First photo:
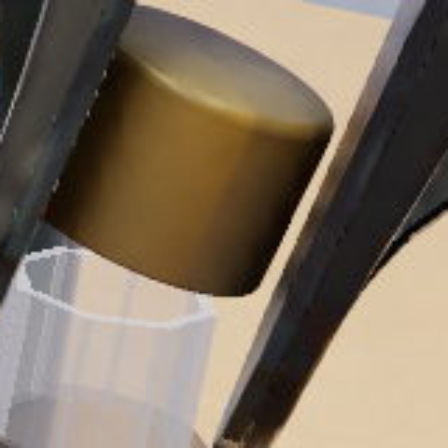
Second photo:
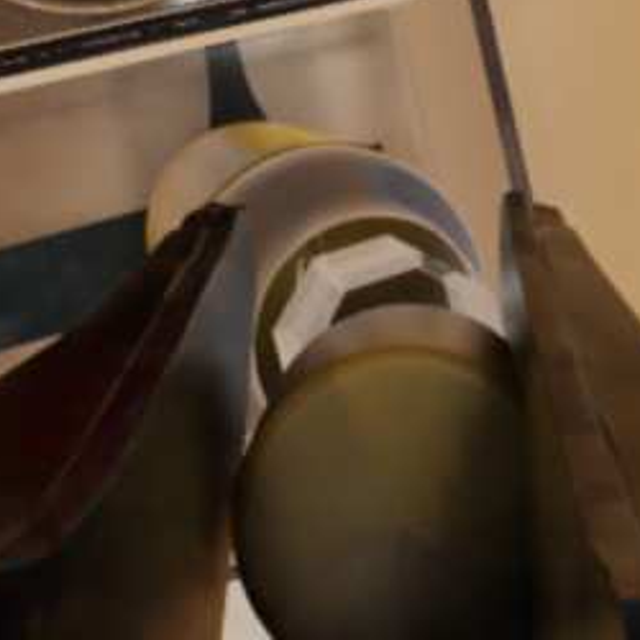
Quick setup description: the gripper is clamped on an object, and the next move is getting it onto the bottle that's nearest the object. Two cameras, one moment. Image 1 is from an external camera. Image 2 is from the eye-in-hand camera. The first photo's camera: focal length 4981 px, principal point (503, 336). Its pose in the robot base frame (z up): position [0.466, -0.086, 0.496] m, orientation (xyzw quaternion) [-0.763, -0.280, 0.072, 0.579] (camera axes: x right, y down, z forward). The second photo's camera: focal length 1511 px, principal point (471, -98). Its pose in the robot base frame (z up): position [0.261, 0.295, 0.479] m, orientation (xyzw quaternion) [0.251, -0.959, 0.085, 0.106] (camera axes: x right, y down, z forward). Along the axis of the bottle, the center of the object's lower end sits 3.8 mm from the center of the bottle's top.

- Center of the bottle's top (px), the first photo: (112, 287)
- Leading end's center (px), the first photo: (134, 230)
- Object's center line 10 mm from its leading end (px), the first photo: (176, 142)
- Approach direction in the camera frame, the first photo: [-0.21, 0.92, 0.32]
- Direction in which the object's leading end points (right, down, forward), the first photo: [-0.43, 0.86, 0.27]
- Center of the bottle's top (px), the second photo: (406, 367)
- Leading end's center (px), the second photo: (408, 454)
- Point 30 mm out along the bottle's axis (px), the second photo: (489, 443)
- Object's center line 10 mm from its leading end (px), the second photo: (405, 489)
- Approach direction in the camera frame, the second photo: [-0.25, 0.11, 0.96]
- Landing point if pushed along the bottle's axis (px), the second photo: (400, 444)
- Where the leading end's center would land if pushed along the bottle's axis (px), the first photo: (127, 266)

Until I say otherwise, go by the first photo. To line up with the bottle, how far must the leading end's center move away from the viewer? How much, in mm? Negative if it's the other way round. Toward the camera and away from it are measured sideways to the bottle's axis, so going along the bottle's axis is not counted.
-6.9

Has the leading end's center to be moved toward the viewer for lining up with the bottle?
Yes

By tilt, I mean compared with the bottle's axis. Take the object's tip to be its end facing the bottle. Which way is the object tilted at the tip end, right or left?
Left

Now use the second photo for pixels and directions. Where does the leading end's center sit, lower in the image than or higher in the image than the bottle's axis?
Lower

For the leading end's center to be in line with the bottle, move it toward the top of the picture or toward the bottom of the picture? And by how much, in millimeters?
Up, 7.0 mm
